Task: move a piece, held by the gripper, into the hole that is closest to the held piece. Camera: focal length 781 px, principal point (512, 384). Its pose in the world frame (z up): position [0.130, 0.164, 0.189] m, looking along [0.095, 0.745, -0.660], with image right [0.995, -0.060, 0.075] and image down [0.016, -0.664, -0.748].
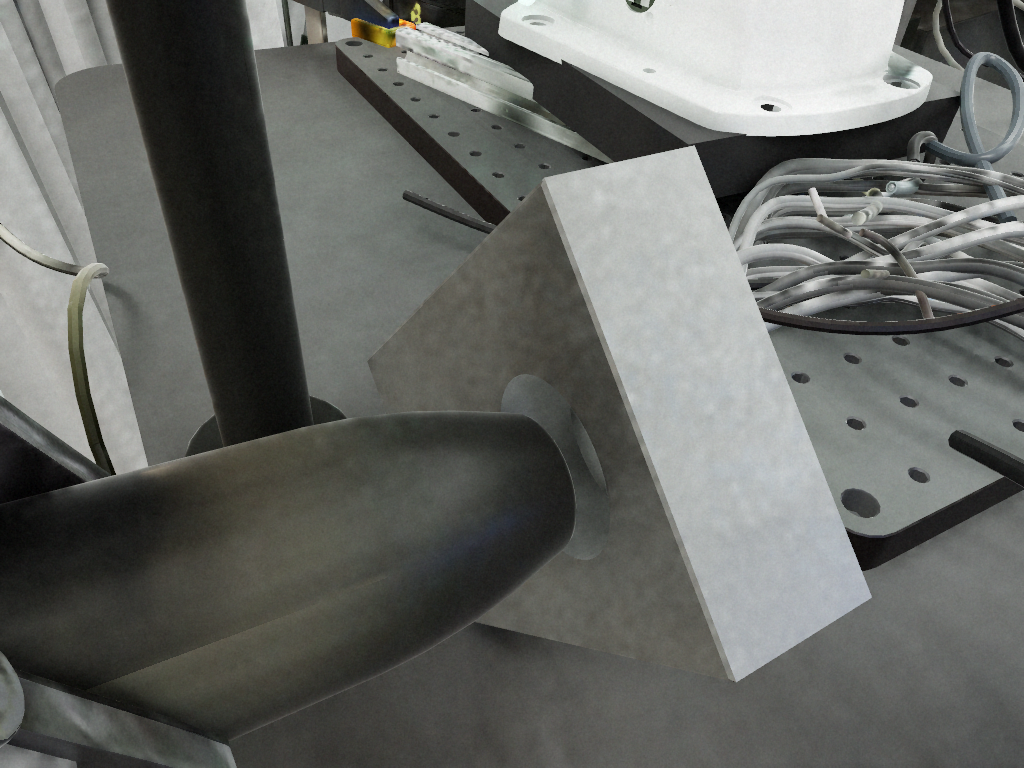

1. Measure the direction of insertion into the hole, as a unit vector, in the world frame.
[0.89, 0.46, 0.00]

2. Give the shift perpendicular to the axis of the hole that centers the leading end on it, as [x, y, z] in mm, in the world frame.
[-0.1, 0.3, 2.0]

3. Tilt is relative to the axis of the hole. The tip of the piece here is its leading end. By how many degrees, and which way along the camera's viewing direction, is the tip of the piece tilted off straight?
3.7° away from the camera

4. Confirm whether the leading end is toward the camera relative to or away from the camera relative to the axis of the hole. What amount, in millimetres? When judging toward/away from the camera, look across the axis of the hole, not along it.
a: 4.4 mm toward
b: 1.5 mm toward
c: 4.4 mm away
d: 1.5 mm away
d

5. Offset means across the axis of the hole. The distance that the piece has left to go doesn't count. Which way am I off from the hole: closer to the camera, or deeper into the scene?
Deeper into the scene.

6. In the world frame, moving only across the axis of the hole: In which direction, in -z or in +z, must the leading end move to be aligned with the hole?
+z

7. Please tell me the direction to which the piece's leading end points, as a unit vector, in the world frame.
[0.89, 0.46, -0.08]

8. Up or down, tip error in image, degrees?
Down 3.1°

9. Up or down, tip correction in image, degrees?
Up 3.1°
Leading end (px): (539, 480)
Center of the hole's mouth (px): (550, 467)
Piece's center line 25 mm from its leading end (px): (408, 525)
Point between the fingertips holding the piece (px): (135, 672)
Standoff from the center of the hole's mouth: 2.2 mm
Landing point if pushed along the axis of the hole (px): (550, 476)
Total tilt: 4.9°
